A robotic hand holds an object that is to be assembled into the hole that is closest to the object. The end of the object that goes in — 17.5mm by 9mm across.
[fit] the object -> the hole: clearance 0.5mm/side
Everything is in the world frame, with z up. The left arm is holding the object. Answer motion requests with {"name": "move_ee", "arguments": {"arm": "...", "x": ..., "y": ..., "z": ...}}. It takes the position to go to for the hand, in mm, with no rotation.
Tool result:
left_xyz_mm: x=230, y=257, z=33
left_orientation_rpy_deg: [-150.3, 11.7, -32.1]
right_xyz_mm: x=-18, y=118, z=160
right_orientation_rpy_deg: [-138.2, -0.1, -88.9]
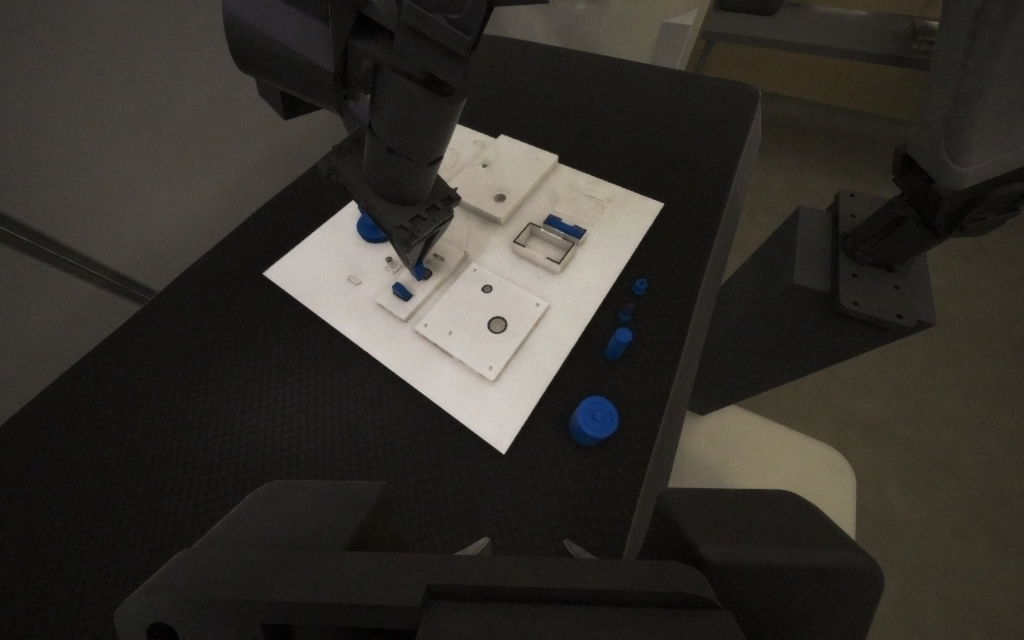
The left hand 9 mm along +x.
{"name": "move_ee", "arguments": {"arm": "left", "x": 239, "y": 257, "z": 33}}
